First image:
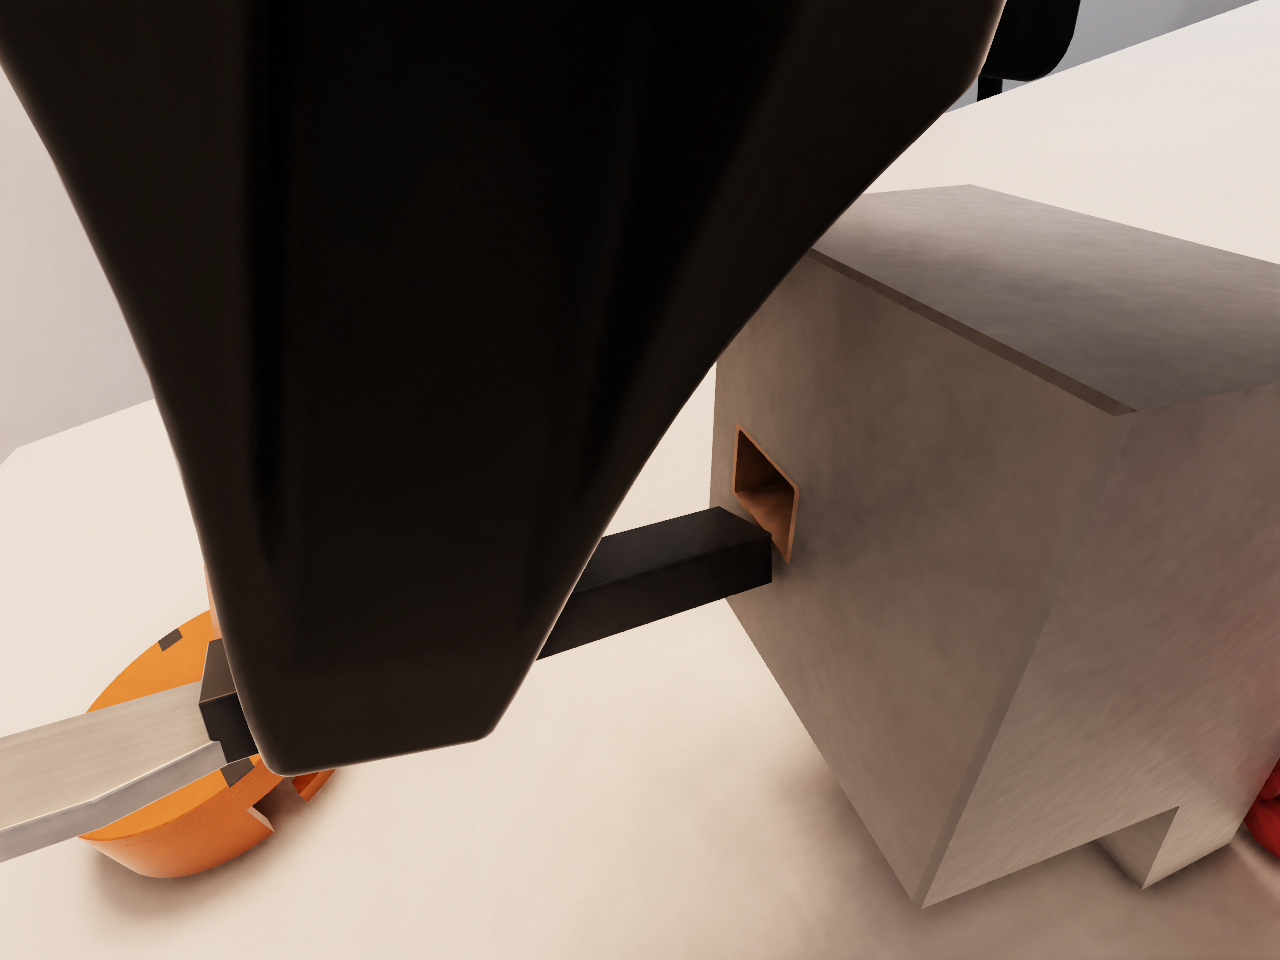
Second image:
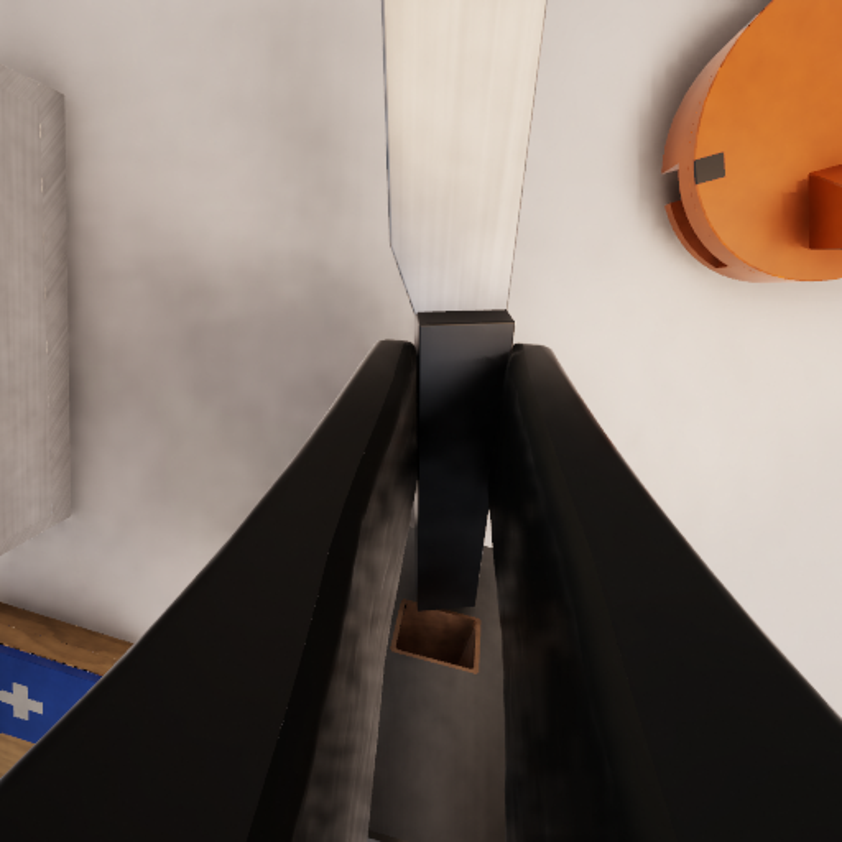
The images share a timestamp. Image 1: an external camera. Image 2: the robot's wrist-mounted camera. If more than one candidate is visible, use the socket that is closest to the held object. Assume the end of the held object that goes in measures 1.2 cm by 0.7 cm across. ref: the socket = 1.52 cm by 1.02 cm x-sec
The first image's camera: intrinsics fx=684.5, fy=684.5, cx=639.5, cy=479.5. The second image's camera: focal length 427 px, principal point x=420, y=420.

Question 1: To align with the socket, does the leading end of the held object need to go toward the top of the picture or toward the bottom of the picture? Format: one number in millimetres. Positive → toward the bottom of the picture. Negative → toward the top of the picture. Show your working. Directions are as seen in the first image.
Leading end at x=745, y=542, socket at x=761, y=490
Gap along the axis ≈ 1.7 mm
Pushed straight in, it lands at x=756, y=539
Its miss has a component of 47.1 px toward the bottom of the picture
Scale that way ≈ 7.69 px/mm
Offset = 47.1 / 7.69 = 6.1 mm
Final answer: -6.1

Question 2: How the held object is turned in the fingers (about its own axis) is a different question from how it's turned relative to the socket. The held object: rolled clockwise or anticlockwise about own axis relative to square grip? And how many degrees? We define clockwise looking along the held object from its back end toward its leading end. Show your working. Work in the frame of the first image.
Across its leading end, its midline runs from x=744, y=518 to x=745, y=566
Square in the fingers, that would run from x=747, y=519 to x=743, y=564
So it's rolled about 10° anticlockwise
Final answer: 10 degrees anticlockwise

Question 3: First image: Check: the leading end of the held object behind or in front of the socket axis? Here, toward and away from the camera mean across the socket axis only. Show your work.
The first image: leading end at x=745, y=542, socket at x=761, y=490
The second image: leading end at x=444, y=594, socket at x=437, y=634
Let g be the gap along the axis, d the offset away from the first image's camera, and s the offset downward in the first image
s ≈ 6.1 mm
In the first image it looks 3.5 mm out along the axis: 0.91 g + 0.41 d - 0.02 s = 3.5
In the second image it looks -1.5 mm across the axis (right is positive): 0.62 d - 0.78 s = -1.5
Solving: g = 1.6 mm, d = 5.3 mm
Final answer: behind

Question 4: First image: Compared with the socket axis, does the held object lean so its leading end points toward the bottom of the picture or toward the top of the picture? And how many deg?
3 degrees up

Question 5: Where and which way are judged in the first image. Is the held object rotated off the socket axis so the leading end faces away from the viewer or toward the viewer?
away

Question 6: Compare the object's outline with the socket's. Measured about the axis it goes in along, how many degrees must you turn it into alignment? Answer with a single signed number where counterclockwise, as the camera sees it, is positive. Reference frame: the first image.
-15 degrees

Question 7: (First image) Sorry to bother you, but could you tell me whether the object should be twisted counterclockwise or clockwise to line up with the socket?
Clockwise
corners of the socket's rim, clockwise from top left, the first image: x=738, y=428, x=795, y=489, x=786, y=557, x=734, y=491
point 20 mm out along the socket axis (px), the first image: x=610, y=521
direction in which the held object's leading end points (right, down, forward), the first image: [0.89, -0.21, 0.42]
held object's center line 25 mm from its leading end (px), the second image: x=449, y=512
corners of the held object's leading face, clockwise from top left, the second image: x=414, y=581, x=469, y=577, x=475, y=607, x=417, y=612
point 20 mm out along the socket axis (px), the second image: x=461, y=569
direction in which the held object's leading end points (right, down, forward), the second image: [-0.01, 0.81, 0.58]
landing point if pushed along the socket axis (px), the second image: x=442, y=599

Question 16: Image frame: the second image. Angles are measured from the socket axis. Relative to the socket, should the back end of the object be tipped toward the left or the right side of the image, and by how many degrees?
Toward the right side, 9 degrees
